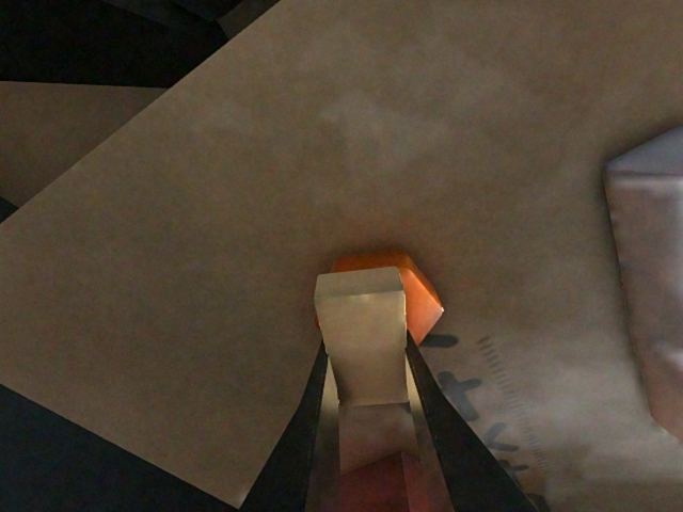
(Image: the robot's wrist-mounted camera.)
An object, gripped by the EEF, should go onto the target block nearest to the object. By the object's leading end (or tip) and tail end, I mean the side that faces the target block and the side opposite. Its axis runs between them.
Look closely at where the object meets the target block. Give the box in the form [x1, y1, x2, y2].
[270, 240, 510, 480]
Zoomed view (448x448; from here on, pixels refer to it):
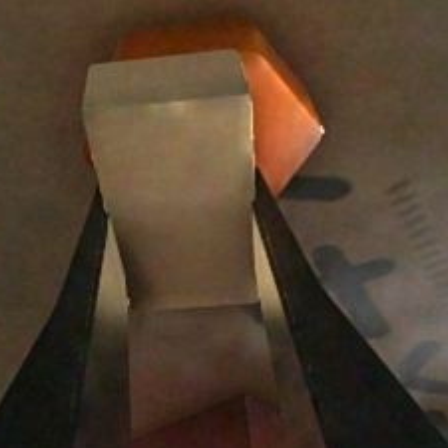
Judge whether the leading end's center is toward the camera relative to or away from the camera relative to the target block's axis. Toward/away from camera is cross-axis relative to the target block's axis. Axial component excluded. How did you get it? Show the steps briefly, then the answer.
Leading end at (177, 164), target block at (200, 146)
Gap along the axis ≈ 3.0 mm
Pushed straight on, it lands at (176, 154)
Its miss has a component of 6.9 px away from the camera
Scale that way ≈ 3.32 px/mm
Offset = 6.9 / 3.32 = 2.1 mm
Answer: away
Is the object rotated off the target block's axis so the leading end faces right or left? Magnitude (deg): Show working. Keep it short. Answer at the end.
Leading end at (177, 164)
10 mm back along its center line: (180, 200)
If it were straight, that would be at (179, 201)
The difference has a component of 0.3 px right
At about 4.94 px/mm, that's 0.3 / 4.94 = 0.1 mm
Its tail end leans asin(0.1 / 10) = 1° that way, so its leading end points left
Answer: left, 1°
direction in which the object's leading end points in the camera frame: [0.02, -0.49, 0.87]
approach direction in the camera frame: [0.02, -0.51, 0.86]
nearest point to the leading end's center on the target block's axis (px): (201, 156)
